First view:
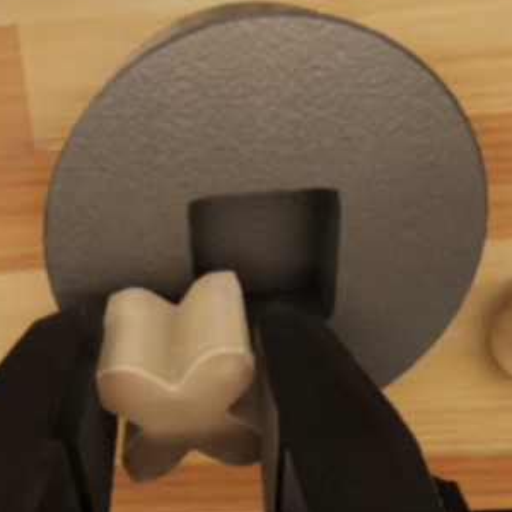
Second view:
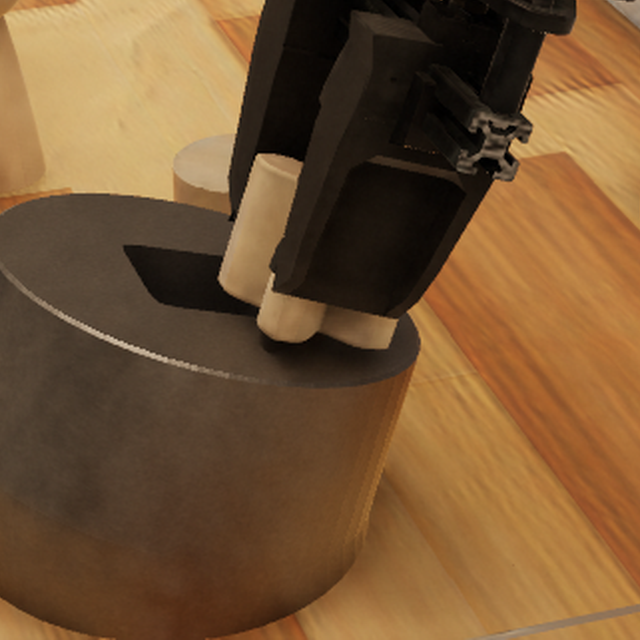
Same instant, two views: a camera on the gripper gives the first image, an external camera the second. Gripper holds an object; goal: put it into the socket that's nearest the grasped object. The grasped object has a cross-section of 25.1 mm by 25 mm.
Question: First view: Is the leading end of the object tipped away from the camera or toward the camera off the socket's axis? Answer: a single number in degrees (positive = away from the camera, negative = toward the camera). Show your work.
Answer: If it were straight, the object would be seen about 32° from end-on
It's seen about 33° from end-on
Its tail end leans 33 - 32 = 1° away from the camera, so its leading end points toward the camera
Answer: -1
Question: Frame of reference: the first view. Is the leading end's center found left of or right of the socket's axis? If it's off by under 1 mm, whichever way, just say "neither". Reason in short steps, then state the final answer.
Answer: Leading end at (184, 333), socket at (264, 263)
Gap along the axis ≈ 2.1 mm
Pushed straight in, it lands at (184, 327)
Its miss has a component of 86.3 px left
Scale that way ≈ 5.17 px/mm
Offset = 86.3 / 5.17 = 16.7 mm
Answer: left
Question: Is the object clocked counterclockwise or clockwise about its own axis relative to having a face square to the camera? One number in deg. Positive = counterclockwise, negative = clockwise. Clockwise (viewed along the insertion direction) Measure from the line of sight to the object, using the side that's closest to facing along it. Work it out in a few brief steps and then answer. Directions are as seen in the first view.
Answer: Across its leading end, its midline runs from (123, 344) to (247, 321)
Square to the camera, that would run from (120, 332) to (248, 333)
So it's rolled about 13° counterclockwise
Answer: 13
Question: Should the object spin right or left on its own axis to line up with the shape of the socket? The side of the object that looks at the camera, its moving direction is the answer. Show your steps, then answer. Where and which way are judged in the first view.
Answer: Across its leading end, its midline runs from (123, 344) to (247, 321)
Matched to the socket, that would run from (121, 337) to (248, 329)
So it's rolled about 8° left
Answer: right
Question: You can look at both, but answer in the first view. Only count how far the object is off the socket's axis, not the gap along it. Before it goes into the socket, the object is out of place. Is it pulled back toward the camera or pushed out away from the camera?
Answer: Pushed out
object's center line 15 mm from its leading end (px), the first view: (184, 380)
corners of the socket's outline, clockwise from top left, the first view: (184, 197), (343, 185), (334, 322), (195, 331)
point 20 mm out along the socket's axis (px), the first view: (279, 317)
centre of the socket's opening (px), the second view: (206, 281)
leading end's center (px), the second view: (300, 316)
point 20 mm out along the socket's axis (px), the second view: (234, 181)
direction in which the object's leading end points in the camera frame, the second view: [-0.28, 0.90, 0.32]
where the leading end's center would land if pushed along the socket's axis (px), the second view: (296, 326)
